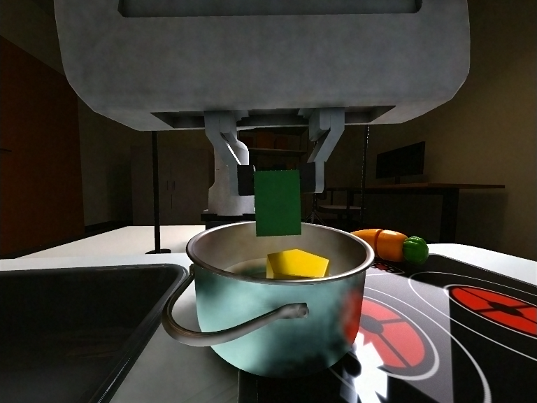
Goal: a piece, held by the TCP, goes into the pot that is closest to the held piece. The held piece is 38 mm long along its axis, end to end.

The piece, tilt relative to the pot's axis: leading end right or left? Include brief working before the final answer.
Leading end at (276, 229)
30 mm back along its center line: (275, 185)
If it were straight, that would be at (277, 185)
The difference has a component of 2.4 px left
At about 1.46 px/mm, that's 2.4 / 1.46 = 1.6 mm
Its upper end leans asin(1.6 / 30) = 3° that way, so its leading end points right
=> Right
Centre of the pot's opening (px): (277, 235)
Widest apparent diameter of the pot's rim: 176 px
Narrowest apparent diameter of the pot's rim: 56 px
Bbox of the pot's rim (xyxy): [192, 221, 368, 277]
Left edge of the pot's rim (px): (202, 233)
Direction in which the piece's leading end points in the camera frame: [0.04, 1.00, 0.03]
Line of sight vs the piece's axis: 78°
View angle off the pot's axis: 74°
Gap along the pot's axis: 6.6 mm
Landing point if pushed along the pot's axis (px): (276, 238)
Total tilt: 3°
